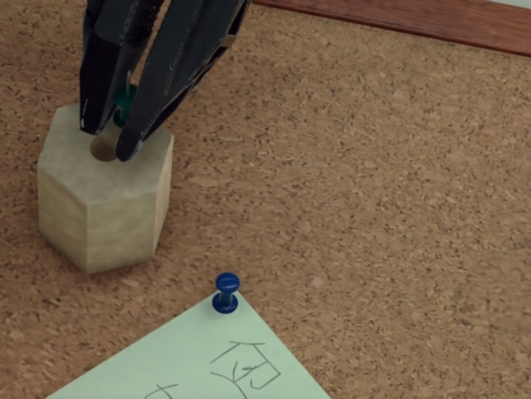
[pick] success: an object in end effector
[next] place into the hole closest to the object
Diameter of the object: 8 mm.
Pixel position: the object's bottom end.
(125, 120)
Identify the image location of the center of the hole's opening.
(105, 148)
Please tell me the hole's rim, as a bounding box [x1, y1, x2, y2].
[89, 135, 122, 161]
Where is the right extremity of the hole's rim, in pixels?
(122, 148)
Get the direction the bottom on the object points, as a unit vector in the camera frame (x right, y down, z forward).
[-0.11, 0.52, 0.85]
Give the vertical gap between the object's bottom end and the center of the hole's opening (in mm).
8.2 mm
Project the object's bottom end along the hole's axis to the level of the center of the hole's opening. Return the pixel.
(124, 137)
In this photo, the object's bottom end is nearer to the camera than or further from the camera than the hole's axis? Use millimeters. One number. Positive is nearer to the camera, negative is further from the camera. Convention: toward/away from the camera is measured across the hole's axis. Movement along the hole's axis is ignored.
-3.8
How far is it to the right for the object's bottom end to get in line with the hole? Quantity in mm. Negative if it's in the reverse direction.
-5.1
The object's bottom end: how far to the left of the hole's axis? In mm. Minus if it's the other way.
-5.1
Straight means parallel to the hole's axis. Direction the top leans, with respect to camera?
Toward the camera.
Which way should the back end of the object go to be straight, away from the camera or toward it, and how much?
Away from the camera, 1.5 degrees.
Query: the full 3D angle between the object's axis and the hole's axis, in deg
2.1°
